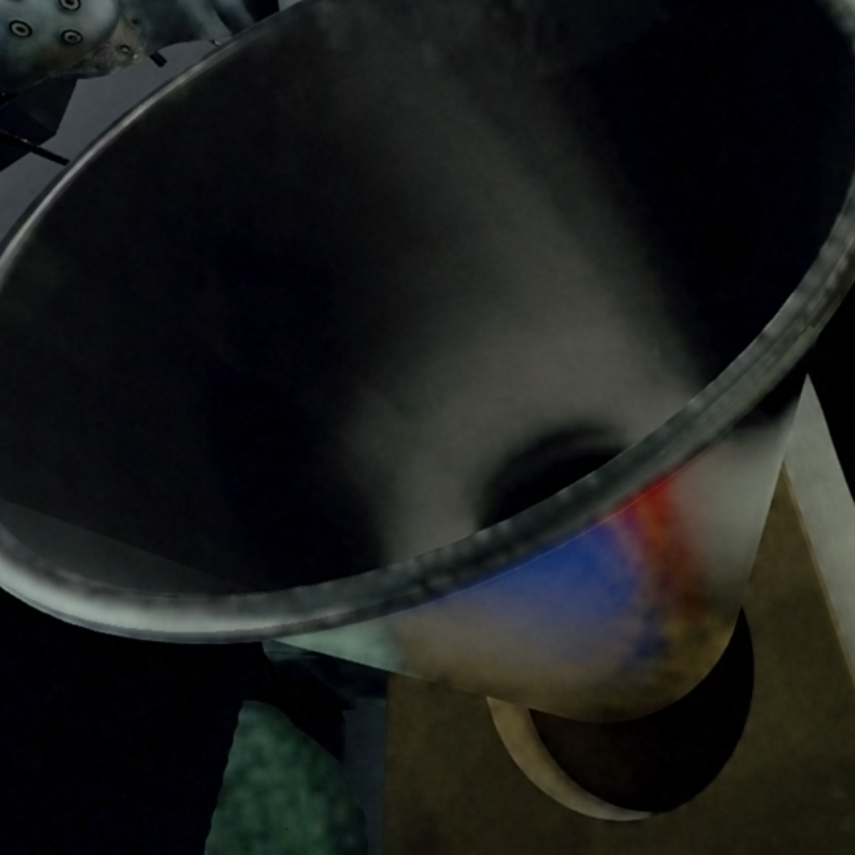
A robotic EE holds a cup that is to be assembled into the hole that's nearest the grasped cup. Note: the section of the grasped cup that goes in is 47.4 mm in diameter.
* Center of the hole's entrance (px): (606, 647)
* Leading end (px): (597, 566)
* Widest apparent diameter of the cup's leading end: 280 px
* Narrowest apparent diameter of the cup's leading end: 272 px
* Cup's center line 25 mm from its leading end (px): (563, 502)
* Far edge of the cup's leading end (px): (489, 511)
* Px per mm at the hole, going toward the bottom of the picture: 5.8
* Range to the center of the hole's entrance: 13.0 cm
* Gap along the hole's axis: 20.8 mm
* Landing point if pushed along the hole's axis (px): (634, 591)
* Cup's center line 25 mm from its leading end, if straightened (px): (536, 524)
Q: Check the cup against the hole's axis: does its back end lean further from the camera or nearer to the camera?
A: Nearer
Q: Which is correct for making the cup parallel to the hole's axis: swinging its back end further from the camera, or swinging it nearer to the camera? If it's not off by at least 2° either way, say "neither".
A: Further
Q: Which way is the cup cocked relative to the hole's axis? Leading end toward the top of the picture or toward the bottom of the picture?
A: Down
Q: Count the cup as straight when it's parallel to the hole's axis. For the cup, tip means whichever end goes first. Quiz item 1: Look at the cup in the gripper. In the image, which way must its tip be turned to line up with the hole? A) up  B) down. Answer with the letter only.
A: A
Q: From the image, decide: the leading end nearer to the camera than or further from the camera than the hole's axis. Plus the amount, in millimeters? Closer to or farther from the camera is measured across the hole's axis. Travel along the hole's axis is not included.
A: Nearer, 0.7 mm
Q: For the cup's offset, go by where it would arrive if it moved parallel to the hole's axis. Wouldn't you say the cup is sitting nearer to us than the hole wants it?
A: Yes
